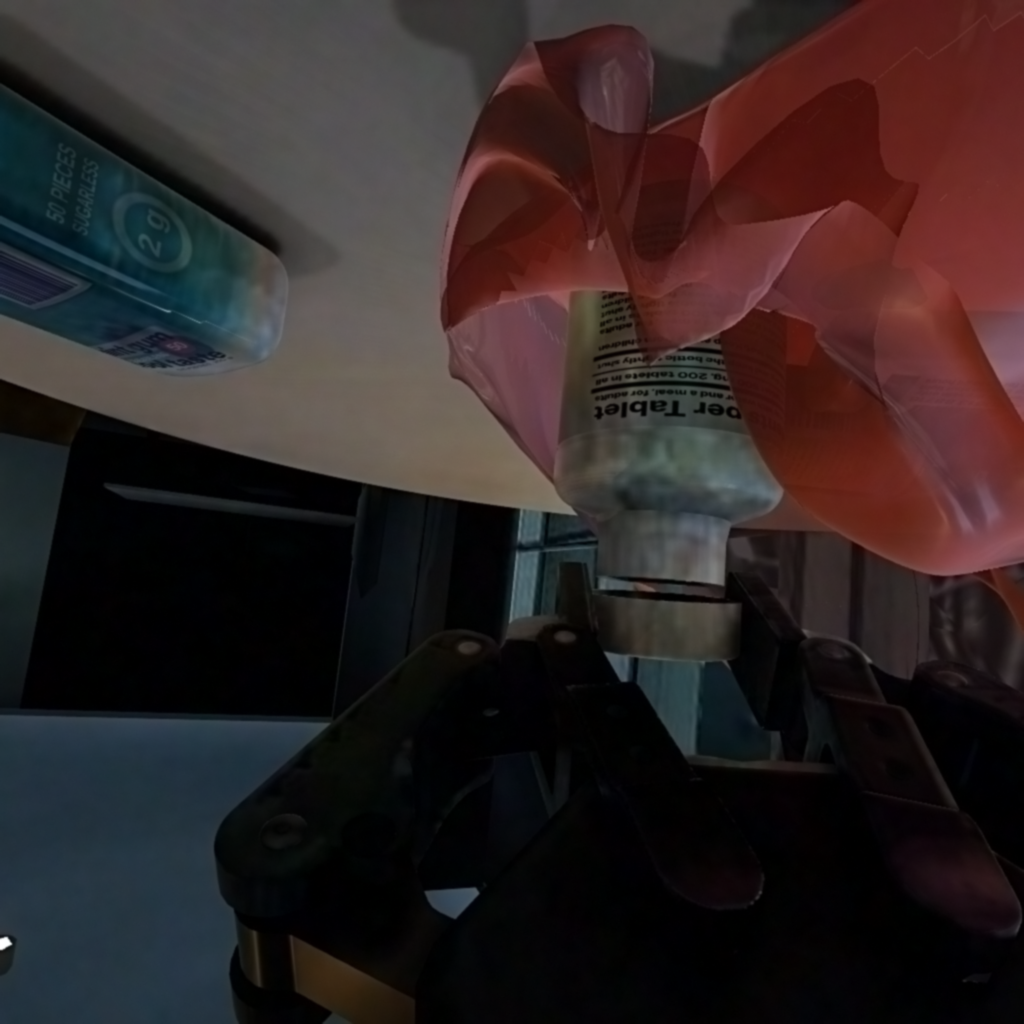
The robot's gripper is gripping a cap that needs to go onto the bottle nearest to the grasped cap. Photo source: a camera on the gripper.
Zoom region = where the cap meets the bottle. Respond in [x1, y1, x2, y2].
[520, 450, 750, 680]
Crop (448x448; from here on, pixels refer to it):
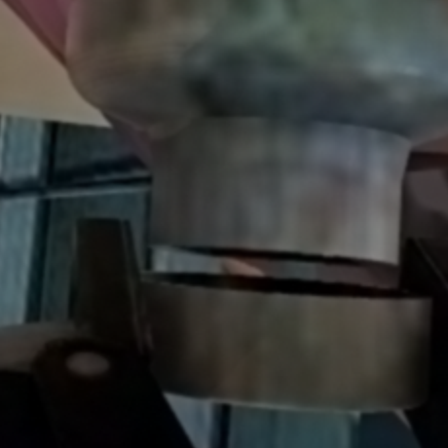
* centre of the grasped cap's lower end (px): [269, 283]
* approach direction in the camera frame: [0.09, -0.99, 0.14]
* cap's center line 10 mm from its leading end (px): [266, 362]
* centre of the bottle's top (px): [270, 256]
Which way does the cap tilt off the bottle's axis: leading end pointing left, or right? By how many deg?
1° left
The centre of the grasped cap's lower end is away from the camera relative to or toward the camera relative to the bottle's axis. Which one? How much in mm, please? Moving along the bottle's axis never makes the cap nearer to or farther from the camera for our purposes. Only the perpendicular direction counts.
Hard to tell from this view: probably between 2 mm toward and 19 mm away. I'd look again from closer, or from another side.
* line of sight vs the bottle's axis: 87°
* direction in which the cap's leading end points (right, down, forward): [0.06, -1.00, 0.06]
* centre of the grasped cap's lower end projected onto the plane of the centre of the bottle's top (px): [271, 257]
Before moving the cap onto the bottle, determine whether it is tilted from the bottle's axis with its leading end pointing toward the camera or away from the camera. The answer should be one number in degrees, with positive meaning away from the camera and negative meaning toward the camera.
-5
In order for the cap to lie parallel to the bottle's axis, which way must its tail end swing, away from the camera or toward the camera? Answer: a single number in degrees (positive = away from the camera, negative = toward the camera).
-5
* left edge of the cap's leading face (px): [117, 273]
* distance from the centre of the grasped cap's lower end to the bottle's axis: 2 mm
